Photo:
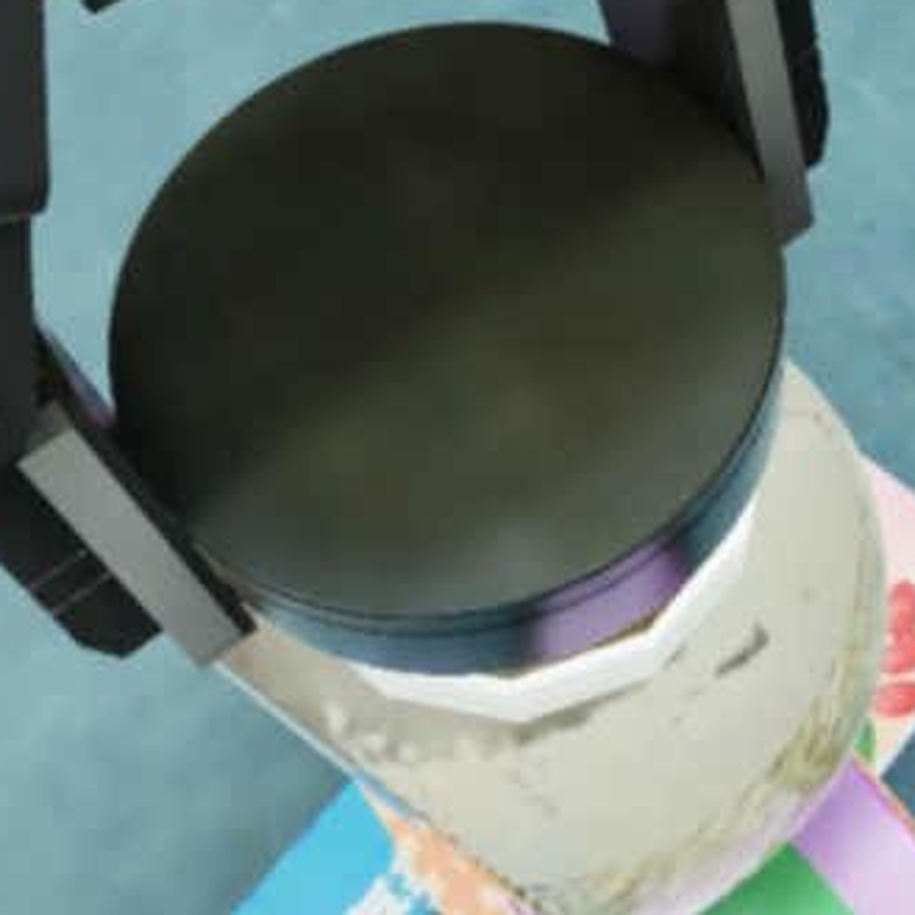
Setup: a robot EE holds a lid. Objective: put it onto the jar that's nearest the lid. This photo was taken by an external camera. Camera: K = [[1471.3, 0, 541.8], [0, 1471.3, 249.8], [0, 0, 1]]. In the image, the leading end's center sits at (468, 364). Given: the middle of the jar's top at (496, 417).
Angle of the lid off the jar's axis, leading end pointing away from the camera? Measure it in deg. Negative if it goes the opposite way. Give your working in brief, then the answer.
If it were straight, the lid would be seen about 25° from end-on
It's seen about 29° from end-on
Its back end leans 29 - 25 = 4° further from the camera, so its leading end points nearer to the camera
So: -4

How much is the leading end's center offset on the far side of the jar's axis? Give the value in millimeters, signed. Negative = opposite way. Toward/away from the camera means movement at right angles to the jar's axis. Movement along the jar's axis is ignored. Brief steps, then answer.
Leading end at (468, 364), jar at (496, 417)
Gap along the axis ≈ 7.6 mm
Pushed straight on, it lands at (475, 394)
Its miss has a component of 27.7 px further from the camera
Scale that way ≈ 8.49 px/mm
Offset = 27.7 / 8.49 = 3.3 mm
So: +3.3

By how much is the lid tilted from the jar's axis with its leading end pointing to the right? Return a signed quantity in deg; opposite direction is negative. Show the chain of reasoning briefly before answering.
Leading end at (468, 364)
10 mm back along its center line: (452, 318)
If it were straight, that would be at (457, 322)
The difference has a component of 4.5 px to the left
At about 10.18 px/mm, that's 4.5 / 10.18 = 0.4 mm
Its back end leans asin(0.4 / 10) = 2° that way, so its leading end points to the right
So: +2

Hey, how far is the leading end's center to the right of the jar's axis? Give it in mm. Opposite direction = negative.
-1.6

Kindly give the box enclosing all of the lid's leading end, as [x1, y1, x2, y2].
[166, 115, 782, 677]

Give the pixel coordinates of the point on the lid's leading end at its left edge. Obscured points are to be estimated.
(164, 444)

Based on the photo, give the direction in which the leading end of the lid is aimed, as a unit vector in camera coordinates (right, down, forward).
[0.12, 0.52, 0.84]

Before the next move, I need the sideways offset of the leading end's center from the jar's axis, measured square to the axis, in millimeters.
3.6 mm
